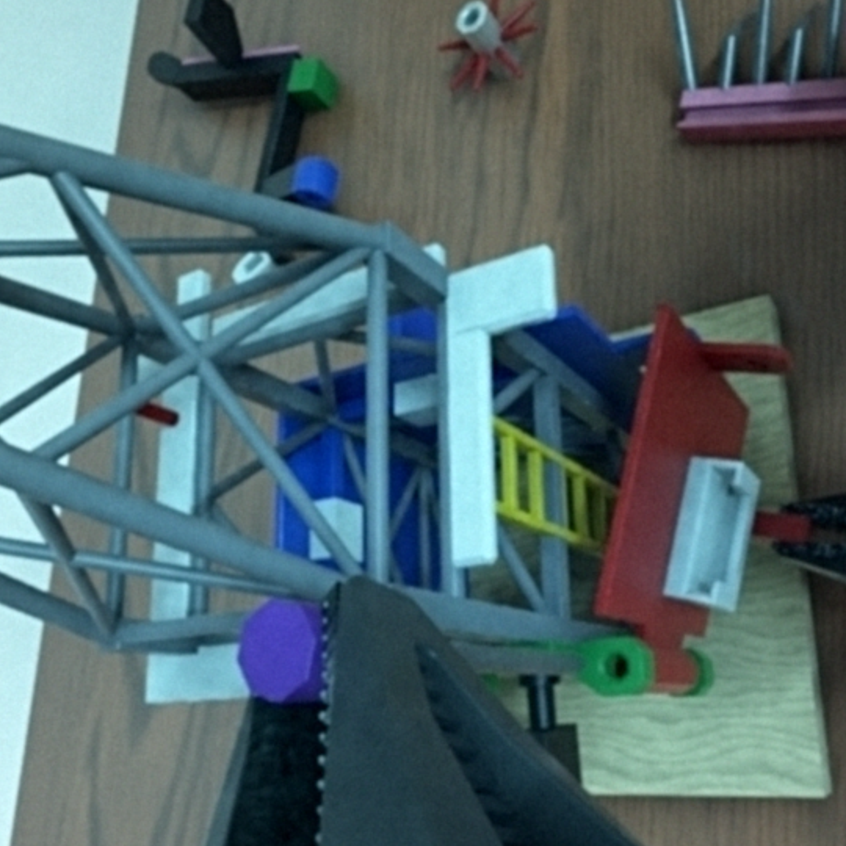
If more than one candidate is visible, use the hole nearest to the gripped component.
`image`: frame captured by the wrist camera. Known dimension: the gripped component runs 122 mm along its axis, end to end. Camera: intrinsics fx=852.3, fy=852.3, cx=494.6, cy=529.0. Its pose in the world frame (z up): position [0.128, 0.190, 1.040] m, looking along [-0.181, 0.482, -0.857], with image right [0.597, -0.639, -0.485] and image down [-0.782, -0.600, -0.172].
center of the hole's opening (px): [613, 666]
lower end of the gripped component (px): [582, 664]
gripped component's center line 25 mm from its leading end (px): [544, 662]
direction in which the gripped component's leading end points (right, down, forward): [0.48, 0.15, 0.87]
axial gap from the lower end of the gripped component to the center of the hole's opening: 2 mm
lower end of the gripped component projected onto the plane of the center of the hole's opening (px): [585, 664]
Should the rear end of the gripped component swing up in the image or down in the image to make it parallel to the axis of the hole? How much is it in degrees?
1° up
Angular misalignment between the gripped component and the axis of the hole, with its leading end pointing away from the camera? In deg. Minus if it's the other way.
1
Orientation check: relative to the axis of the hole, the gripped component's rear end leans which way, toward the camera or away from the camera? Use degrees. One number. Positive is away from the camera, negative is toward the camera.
-1
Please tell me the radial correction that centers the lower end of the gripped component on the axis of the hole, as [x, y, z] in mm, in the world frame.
[5.2, -6.7, 0.0]
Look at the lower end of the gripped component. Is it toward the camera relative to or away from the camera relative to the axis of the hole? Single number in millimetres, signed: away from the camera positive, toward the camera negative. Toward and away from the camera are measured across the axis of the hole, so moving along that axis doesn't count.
8
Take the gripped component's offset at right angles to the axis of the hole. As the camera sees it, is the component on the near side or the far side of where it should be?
the far side
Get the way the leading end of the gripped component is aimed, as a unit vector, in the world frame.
[0.01, 0.02, -1.00]
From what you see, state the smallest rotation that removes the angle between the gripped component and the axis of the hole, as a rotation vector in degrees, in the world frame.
[-1, 0, 0]
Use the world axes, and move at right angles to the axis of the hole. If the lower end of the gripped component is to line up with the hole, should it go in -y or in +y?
-y
